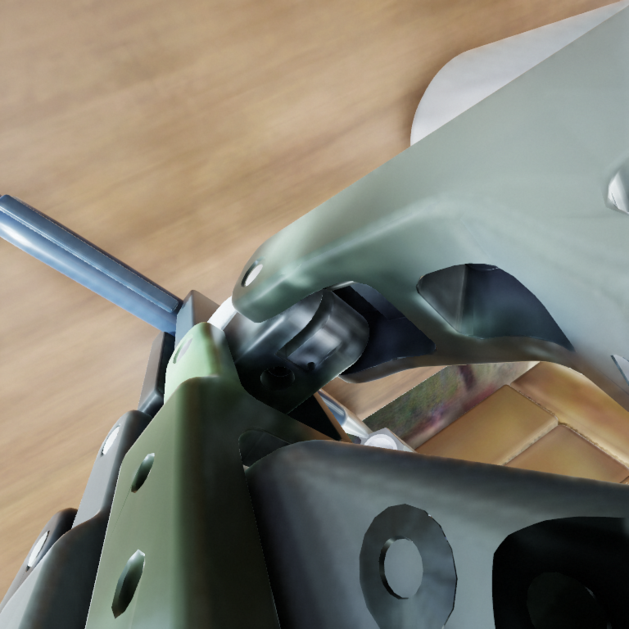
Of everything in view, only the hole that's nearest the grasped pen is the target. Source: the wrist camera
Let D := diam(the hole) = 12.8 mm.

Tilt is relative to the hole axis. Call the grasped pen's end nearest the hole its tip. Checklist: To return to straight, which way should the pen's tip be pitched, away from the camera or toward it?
The tip should be pitched 11° away from the camera.

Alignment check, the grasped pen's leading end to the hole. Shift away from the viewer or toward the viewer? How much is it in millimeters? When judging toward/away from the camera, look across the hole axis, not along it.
toward, 3.9 mm

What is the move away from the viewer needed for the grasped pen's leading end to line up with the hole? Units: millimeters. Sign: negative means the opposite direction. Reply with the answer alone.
-3.9

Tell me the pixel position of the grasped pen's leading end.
(367, 436)

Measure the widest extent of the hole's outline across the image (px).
35 px

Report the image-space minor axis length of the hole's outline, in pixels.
30 px

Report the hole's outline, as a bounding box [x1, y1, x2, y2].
[363, 437, 394, 472]

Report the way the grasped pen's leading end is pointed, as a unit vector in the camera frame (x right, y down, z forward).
[0.73, 0.55, 0.41]

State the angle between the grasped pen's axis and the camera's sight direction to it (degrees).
48 deg

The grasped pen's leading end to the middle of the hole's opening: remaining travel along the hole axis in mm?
6.0 mm

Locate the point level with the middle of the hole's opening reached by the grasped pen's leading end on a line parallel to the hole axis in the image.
(375, 442)
